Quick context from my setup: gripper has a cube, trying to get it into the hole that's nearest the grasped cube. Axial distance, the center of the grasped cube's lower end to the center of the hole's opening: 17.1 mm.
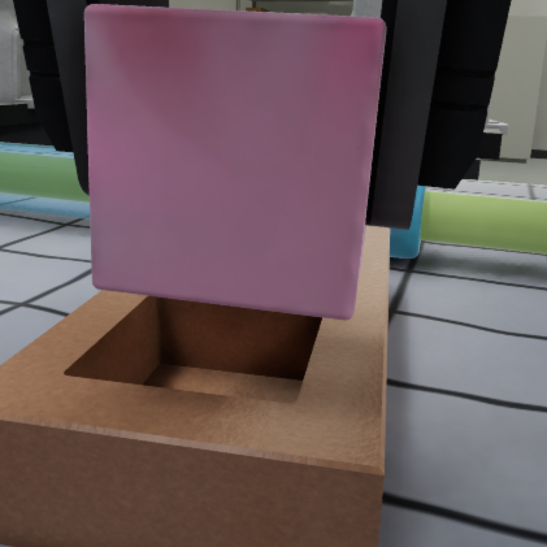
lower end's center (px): [249, 259]
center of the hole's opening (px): [213, 334]
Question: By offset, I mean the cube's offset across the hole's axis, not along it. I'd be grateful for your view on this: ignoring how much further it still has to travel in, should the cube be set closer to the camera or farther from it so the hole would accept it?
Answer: farther
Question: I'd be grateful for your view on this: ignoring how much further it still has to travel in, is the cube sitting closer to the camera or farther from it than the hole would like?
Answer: closer
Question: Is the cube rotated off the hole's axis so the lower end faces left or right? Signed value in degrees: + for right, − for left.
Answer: -1
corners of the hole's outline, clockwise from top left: [60, 374], [157, 287], [326, 303], [297, 405]
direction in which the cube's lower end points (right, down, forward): [-0.06, 0.96, 0.28]
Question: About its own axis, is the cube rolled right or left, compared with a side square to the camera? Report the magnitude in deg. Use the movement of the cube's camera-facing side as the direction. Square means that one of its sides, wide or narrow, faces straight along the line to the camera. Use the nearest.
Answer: 12° left
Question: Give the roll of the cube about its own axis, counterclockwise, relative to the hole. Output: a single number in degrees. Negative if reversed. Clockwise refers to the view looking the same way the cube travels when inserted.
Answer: 1
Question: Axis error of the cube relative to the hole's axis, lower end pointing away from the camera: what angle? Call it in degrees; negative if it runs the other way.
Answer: 2
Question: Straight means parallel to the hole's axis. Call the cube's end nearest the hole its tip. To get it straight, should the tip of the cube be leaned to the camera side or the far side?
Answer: Lean it 2° to the camera side.
